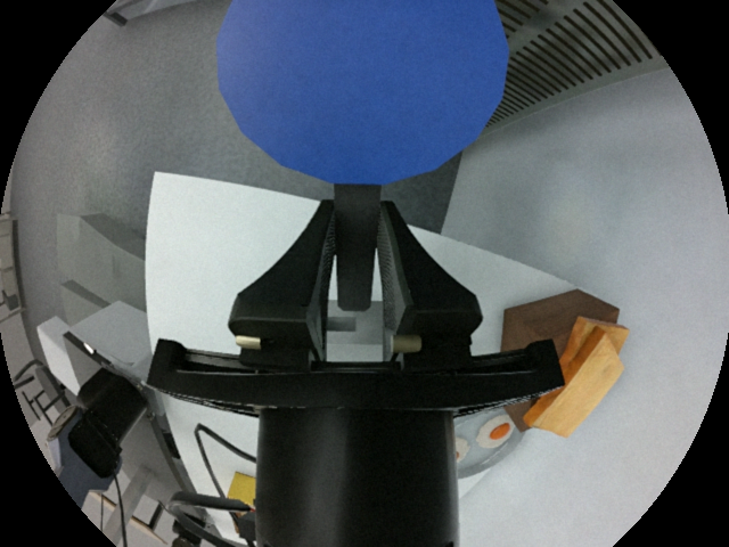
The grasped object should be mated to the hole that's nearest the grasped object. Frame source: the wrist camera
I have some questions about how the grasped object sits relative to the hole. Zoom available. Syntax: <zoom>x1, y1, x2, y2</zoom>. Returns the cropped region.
<zoom>260, 200, 430, 370</zoom>
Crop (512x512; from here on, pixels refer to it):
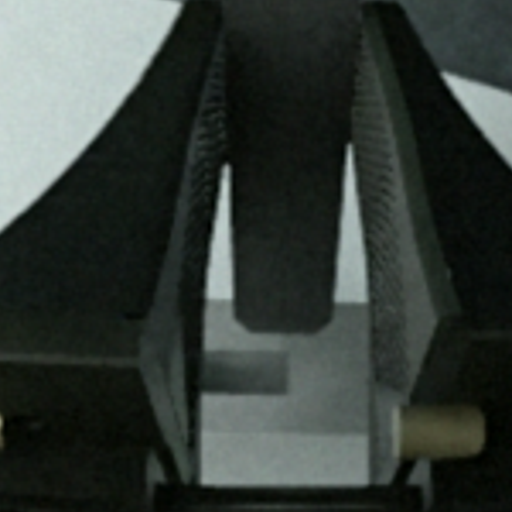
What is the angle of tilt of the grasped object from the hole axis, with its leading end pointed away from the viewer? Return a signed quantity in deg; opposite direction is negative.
-4
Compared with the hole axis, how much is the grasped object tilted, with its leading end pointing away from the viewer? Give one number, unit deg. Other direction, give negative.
-4
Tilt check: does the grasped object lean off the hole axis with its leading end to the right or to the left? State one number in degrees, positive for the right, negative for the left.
+1
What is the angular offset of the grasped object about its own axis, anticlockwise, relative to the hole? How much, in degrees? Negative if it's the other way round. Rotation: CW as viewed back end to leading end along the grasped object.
0
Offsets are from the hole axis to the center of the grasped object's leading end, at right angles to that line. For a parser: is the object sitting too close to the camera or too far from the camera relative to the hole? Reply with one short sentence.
It is too far from the camera.
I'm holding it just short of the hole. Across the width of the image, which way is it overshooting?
To the right.
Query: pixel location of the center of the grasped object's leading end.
(283, 326)
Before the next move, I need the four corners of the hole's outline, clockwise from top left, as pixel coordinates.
(198, 348), (290, 351), (290, 396), (195, 393)
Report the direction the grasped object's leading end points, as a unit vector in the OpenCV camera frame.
[-0.04, 0.75, 0.66]
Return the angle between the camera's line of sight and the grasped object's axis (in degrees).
41
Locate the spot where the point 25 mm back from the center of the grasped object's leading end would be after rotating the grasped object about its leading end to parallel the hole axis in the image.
(287, 244)
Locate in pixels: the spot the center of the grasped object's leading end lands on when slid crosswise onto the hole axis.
(243, 332)
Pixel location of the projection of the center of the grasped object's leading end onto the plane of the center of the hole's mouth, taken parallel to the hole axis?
(280, 366)
